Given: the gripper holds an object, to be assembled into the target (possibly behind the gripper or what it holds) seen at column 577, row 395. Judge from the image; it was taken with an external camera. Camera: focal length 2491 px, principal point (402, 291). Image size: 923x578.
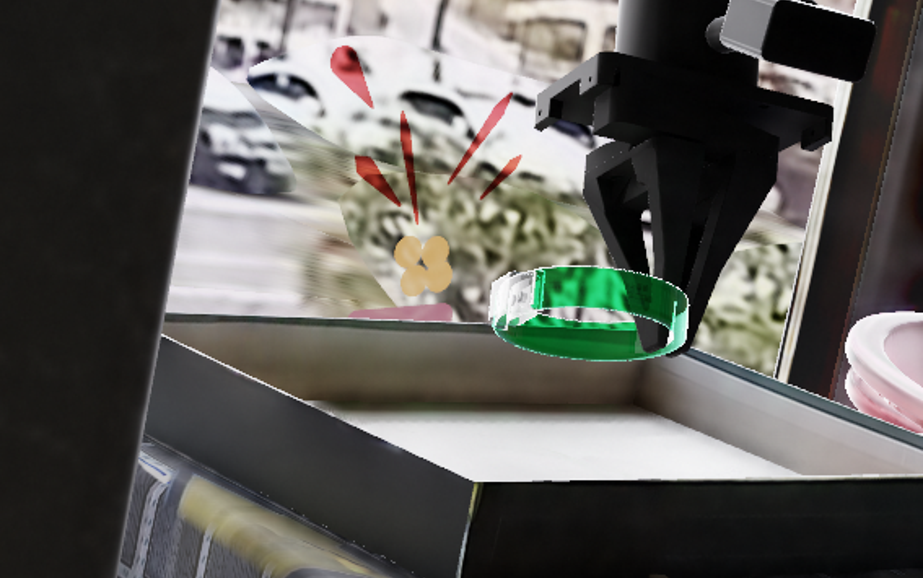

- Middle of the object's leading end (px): (588, 334)
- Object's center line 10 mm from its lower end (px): (590, 309)
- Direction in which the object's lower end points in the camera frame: [-0.10, 0.95, -0.28]
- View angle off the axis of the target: 79 deg
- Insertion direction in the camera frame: [-0.19, 0.97, 0.16]
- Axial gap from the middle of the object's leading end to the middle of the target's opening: 24.2 mm
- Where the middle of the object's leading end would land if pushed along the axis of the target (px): (575, 396)
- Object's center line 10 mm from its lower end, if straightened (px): (593, 308)
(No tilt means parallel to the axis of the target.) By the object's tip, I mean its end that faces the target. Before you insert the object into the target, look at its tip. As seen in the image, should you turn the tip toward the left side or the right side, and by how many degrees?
The left side, 7 degrees
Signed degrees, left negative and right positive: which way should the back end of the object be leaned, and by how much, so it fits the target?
+7°
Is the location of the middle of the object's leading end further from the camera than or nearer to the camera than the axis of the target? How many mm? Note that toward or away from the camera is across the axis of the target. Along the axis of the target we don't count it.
Unclear from this view: somewhere between 13.0 mm nearer and 1.0 mm further. I'd look again from closer, or from another side.
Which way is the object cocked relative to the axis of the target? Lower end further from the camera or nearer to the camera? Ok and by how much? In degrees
Nearer, 25 deg
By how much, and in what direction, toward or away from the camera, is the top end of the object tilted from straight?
25° away from the camera
